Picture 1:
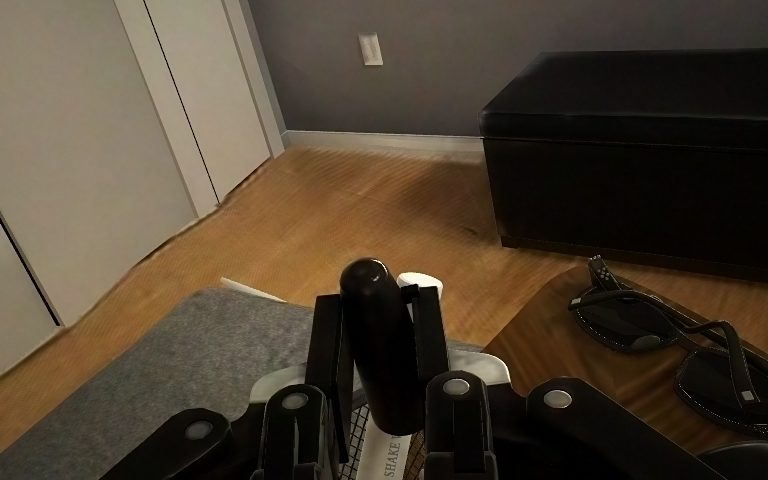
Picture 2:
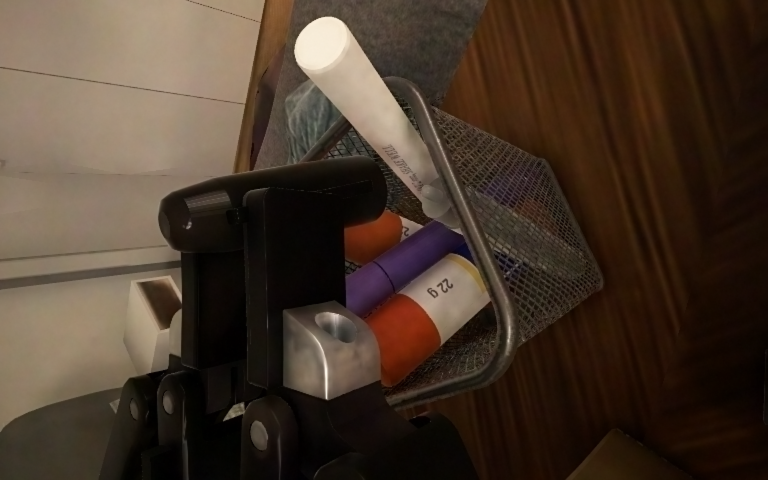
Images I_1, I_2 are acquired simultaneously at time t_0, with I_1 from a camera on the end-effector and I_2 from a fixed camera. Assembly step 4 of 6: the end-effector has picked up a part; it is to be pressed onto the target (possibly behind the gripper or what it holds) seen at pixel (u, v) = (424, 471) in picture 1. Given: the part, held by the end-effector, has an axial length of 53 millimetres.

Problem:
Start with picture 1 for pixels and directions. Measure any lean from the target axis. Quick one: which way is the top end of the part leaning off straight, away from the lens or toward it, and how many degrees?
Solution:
Toward the lens, 9°
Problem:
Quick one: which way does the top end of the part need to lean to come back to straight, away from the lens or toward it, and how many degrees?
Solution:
Away from the lens, 9°
